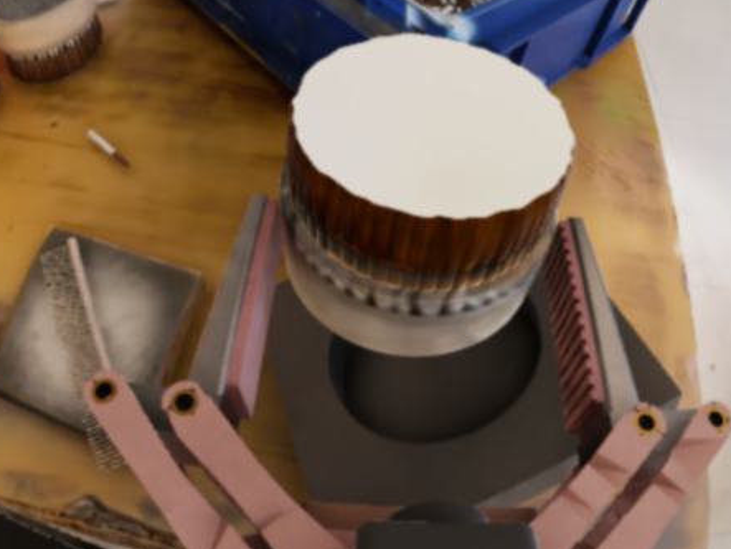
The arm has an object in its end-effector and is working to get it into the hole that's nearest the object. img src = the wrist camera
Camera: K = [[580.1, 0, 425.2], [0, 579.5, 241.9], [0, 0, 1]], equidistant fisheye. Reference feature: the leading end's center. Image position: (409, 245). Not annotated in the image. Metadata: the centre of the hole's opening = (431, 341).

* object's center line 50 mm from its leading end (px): (431, 130)
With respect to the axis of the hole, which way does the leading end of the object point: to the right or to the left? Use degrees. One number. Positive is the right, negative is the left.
-18.0
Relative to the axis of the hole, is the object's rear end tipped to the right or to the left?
right
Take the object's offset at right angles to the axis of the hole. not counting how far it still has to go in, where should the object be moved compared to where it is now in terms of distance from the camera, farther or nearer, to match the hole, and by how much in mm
nearer, 5.1 mm
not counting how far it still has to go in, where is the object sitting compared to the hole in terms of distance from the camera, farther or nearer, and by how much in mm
farther, 5.1 mm
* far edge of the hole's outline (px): (403, 265)
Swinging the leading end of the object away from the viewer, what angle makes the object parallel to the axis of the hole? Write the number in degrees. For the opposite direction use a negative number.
-9.7
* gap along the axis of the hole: 49.5 mm
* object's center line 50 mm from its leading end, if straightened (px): (366, 125)
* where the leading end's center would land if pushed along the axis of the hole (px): (439, 327)
